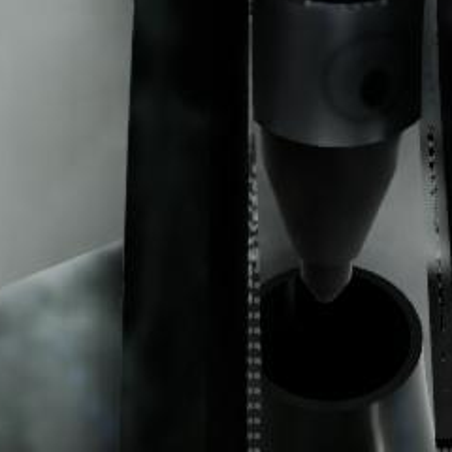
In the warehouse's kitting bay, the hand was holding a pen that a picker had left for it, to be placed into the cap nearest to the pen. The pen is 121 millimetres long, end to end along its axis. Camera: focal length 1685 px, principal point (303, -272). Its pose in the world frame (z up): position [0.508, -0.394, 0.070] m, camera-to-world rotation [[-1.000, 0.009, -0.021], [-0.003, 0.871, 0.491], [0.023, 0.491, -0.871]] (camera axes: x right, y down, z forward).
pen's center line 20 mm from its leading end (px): (332, 109)

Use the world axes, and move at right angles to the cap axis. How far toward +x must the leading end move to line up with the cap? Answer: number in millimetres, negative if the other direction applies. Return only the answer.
-0.5
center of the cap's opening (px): (328, 334)

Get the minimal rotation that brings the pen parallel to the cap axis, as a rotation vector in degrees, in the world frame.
[2, 0, 1]

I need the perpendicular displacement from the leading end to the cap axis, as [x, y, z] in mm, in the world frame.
[-0.5, 0.0, -2.5]
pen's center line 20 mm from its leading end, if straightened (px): (327, 104)

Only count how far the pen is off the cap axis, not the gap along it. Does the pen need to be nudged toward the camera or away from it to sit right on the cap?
Away from it

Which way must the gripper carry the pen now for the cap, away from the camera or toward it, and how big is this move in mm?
Away from the camera, 2.5 mm.

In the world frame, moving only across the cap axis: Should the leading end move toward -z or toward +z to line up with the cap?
-z
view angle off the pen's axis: 41°

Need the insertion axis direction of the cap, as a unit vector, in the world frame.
[0.00, 1.00, 0.02]
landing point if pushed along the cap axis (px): (324, 358)
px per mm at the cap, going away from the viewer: 9.5

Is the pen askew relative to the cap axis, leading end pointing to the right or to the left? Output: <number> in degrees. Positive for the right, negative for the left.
-1

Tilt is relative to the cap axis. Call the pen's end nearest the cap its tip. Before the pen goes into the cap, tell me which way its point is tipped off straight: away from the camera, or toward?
Away

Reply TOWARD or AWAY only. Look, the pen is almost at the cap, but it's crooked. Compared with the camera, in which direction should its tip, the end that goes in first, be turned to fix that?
TOWARD
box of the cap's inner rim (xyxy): [247, 272, 410, 401]
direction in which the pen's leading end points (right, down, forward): [-0.02, 0.86, 0.50]
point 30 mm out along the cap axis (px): (332, 50)
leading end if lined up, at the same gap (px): (329, 273)
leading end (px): (325, 297)
